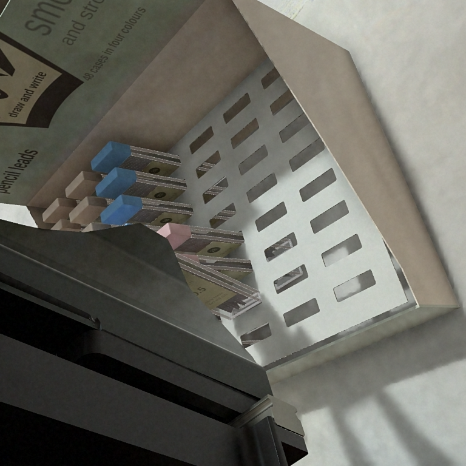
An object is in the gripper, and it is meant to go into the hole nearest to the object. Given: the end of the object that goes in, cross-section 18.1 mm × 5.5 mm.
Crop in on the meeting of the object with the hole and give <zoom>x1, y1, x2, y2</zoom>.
<zoom>150, 200, 320, 370</zoom>
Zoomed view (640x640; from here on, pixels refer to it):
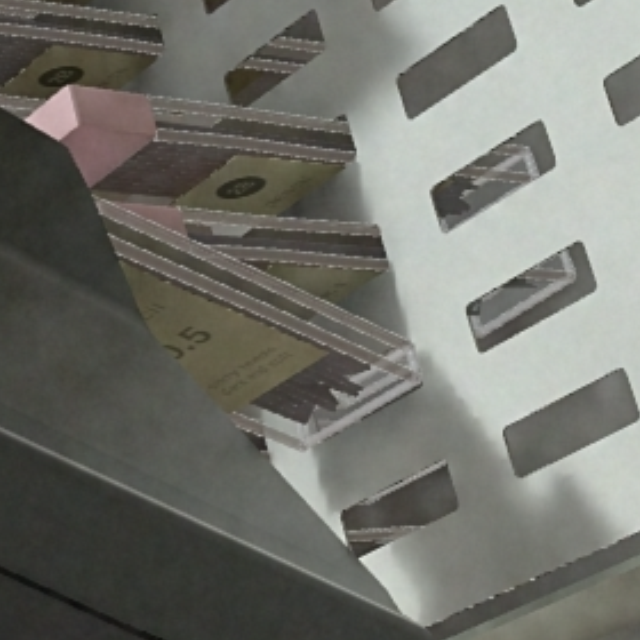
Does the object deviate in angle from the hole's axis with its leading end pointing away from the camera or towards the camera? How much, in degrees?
4 degrees away
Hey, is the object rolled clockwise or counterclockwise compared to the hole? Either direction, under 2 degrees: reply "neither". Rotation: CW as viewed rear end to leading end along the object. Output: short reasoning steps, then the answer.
Across its leading end, its midline runs from (354, 376) to (364, 420)
Matched to the hole, that would run from (356, 375) to (362, 421)
So it's rolled about 6° counterclockwise
=> Counterclockwise
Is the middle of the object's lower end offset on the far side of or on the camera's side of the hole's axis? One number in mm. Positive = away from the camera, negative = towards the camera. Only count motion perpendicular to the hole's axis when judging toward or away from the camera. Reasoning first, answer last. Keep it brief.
Leading end at (359, 398), hole at (364, 390)
Gap along the axis ≈ 3.2 mm
Pushed straight in, it lands at (379, 398)
Its miss has a component of 14.8 px towards the camera
Scale that way ≈ 6.38 px/mm
Offset = 14.8 / 6.38 = 2.3 mm
=> -2.3
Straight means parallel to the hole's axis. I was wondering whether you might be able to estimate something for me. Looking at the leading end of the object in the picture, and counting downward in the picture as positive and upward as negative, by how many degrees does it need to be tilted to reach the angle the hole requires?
-15°
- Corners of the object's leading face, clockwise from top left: (294, 412), (416, 339), (427, 383), (303, 456)
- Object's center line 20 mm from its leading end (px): (239, 348)
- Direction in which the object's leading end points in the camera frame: [0.64, 0.35, 0.68]
